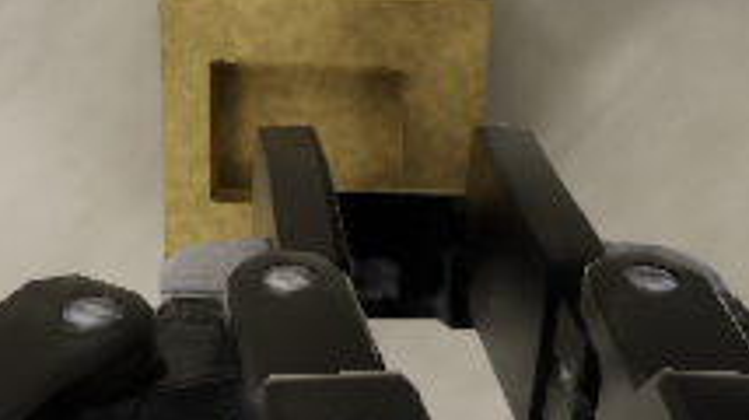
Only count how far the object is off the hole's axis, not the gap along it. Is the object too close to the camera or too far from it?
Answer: Too far
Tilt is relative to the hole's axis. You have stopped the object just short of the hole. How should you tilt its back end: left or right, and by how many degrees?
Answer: Left, 10°
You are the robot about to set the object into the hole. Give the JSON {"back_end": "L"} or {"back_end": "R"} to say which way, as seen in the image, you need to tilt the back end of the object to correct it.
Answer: {"back_end": "L"}
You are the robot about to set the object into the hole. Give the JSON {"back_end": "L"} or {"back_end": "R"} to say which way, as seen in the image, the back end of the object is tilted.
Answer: {"back_end": "R"}
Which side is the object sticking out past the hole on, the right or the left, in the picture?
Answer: right
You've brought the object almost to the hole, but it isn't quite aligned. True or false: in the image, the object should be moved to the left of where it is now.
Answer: True
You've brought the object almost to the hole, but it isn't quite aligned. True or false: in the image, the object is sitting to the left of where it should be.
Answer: False
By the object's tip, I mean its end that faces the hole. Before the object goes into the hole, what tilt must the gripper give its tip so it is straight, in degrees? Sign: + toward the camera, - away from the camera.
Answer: +14°
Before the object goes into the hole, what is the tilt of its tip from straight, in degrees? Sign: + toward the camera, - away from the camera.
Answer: -14°
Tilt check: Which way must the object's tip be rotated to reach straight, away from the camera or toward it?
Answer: The tip must be rotated 14° toward the camera.
